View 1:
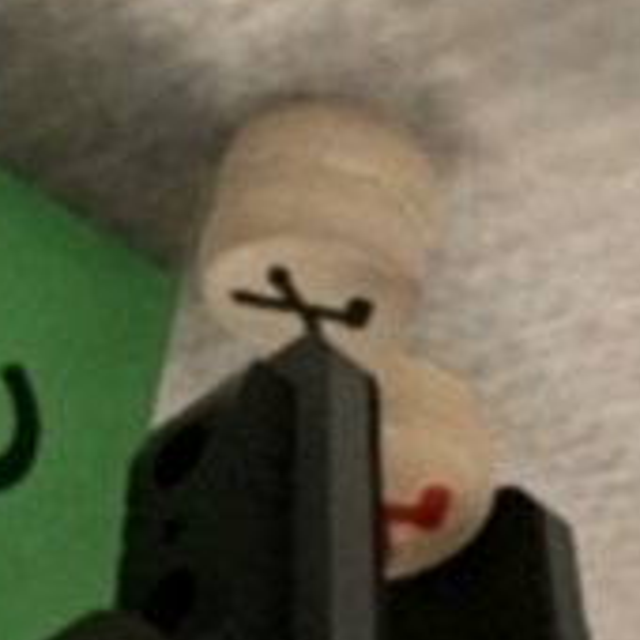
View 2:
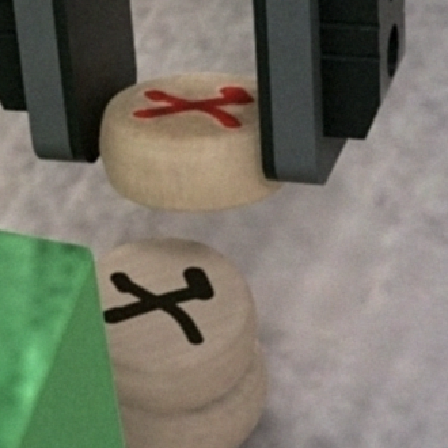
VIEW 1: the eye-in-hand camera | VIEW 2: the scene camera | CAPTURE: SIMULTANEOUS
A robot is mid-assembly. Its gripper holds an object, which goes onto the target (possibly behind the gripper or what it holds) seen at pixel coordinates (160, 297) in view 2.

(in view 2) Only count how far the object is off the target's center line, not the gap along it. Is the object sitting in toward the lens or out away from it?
out
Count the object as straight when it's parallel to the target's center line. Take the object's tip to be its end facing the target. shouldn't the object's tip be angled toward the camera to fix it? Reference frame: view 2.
no
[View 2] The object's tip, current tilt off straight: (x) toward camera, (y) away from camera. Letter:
x
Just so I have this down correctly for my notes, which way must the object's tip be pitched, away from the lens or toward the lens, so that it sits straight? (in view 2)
Away
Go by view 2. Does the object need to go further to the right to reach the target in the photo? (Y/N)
N
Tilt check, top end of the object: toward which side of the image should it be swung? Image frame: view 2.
Left
